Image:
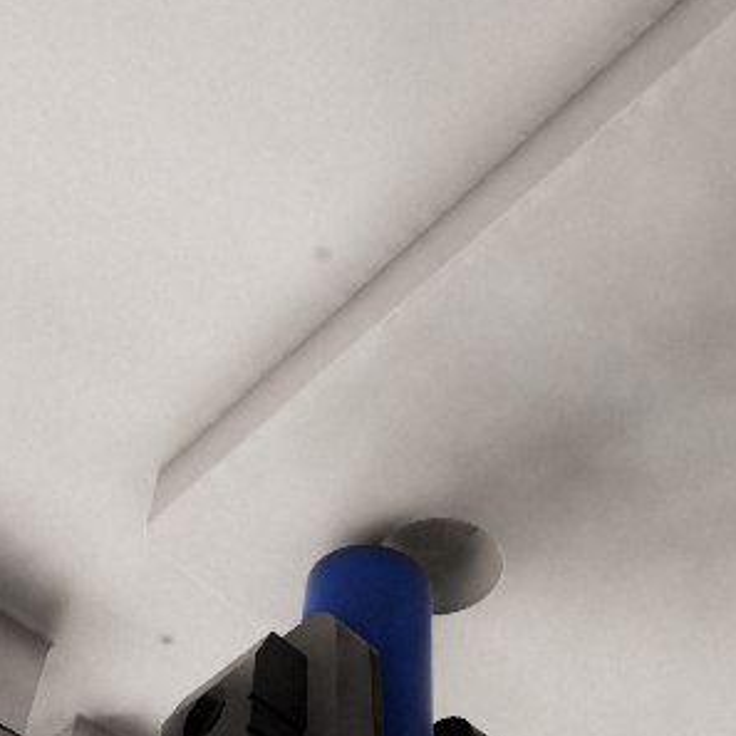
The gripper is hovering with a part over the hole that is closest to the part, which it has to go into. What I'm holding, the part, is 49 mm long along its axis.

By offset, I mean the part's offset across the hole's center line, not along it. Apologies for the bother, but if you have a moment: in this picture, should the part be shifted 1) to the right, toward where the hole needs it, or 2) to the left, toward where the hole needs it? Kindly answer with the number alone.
1

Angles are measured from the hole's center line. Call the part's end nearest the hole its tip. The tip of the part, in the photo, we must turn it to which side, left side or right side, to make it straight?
left

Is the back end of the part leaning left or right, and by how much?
Left, 4°

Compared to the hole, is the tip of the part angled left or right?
Right.
